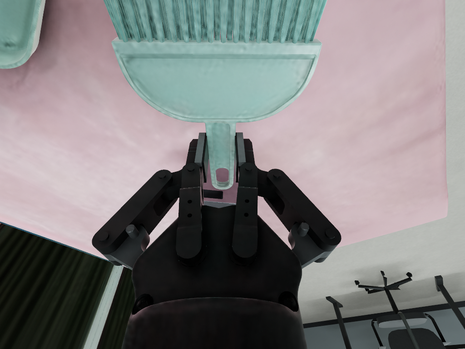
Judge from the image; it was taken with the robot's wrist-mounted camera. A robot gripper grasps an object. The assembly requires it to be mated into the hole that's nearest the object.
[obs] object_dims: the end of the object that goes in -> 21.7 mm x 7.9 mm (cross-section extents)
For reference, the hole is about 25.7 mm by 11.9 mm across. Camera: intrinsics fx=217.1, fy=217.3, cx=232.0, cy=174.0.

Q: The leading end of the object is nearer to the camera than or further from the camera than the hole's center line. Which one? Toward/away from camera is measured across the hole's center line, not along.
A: nearer
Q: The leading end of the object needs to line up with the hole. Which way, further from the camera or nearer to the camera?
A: further
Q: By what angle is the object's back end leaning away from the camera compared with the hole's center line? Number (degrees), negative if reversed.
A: -1
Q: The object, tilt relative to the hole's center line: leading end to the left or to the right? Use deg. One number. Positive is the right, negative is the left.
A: 9
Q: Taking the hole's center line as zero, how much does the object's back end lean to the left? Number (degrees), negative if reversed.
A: 9
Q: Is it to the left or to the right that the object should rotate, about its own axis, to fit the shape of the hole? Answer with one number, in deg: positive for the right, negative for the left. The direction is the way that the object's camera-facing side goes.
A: 0
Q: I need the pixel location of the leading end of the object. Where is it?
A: [222, 187]
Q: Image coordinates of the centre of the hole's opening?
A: [211, 194]
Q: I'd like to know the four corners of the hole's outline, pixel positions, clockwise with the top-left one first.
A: [201, 189], [223, 191], [222, 199], [200, 197]
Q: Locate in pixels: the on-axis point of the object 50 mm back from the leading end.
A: [221, 149]
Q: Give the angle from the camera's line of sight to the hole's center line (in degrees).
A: 39°
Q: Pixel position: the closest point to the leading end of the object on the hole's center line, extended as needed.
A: [214, 178]
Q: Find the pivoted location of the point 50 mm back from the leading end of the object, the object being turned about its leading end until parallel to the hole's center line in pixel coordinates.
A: [230, 149]
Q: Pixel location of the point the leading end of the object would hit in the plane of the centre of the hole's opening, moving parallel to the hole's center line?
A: [219, 202]
